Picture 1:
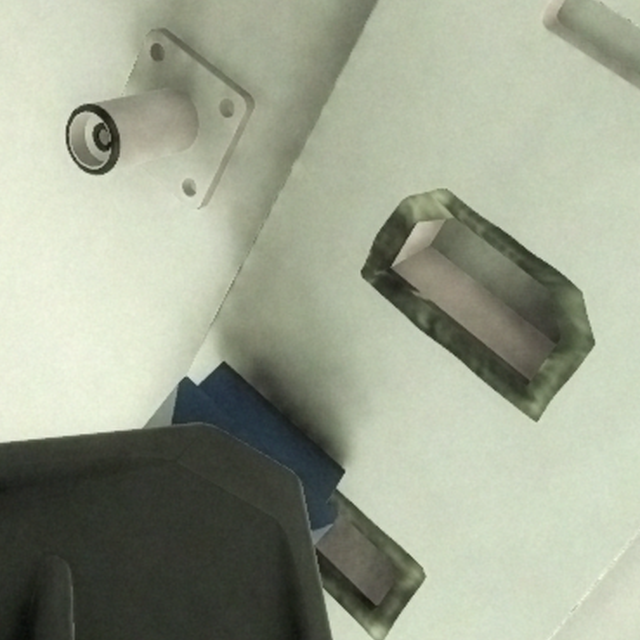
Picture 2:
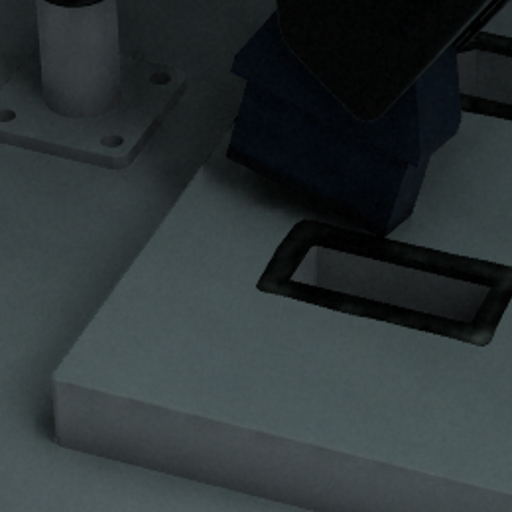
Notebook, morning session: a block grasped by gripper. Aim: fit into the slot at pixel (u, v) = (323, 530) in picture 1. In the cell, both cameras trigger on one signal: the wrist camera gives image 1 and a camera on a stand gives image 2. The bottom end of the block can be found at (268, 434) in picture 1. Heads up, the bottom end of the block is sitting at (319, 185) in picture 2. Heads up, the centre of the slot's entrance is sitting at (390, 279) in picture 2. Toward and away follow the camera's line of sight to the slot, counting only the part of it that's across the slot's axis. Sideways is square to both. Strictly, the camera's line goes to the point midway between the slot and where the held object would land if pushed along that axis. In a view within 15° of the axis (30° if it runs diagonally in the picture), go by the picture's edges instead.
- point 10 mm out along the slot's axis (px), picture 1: (274, 574)
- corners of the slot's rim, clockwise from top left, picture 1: (275, 450), (403, 571), (373, 613), (250, 493)
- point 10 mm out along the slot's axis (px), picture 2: (391, 197)
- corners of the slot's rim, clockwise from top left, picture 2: (312, 235), (496, 279), (471, 324), (283, 279)
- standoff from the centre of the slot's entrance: 3.2 mm
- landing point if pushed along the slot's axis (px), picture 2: (319, 211)
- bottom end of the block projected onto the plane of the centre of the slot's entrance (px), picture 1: (284, 423)
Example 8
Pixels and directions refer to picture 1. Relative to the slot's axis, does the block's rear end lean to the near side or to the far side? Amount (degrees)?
12 degrees to the near side
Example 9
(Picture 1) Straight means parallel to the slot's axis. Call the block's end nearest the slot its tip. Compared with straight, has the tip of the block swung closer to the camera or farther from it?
farther
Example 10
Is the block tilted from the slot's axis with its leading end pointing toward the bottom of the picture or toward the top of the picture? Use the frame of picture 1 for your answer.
up
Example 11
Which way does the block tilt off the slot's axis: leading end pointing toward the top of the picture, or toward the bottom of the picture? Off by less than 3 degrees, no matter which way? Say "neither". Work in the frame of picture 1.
up
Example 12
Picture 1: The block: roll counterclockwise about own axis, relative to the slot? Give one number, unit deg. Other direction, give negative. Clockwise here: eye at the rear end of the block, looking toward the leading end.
-7
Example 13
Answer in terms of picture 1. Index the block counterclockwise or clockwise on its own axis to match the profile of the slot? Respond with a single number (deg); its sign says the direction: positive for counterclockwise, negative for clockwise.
+7
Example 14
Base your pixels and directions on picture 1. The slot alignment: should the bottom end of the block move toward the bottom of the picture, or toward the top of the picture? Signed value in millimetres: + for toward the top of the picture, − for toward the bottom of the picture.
-12.1
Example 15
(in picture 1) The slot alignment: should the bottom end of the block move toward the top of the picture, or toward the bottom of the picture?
down
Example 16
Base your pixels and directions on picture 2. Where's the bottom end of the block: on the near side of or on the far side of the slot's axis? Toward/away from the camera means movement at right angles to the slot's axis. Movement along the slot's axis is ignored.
far side
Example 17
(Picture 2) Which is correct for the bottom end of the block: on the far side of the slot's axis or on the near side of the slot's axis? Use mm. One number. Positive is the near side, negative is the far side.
-10.9
